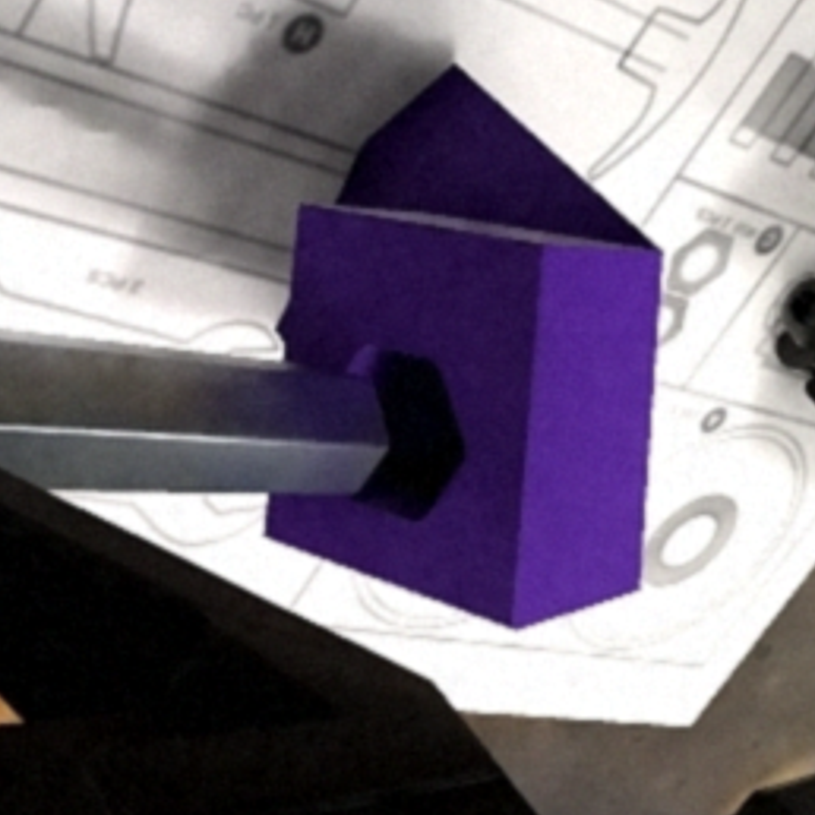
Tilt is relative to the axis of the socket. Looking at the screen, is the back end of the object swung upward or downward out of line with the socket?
upward
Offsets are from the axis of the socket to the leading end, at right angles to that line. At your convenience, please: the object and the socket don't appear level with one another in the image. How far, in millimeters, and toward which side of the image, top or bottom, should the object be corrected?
Toward the bottom, 1.1 mm
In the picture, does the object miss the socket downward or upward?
It misses upward in the picture.
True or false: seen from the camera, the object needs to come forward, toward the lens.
True
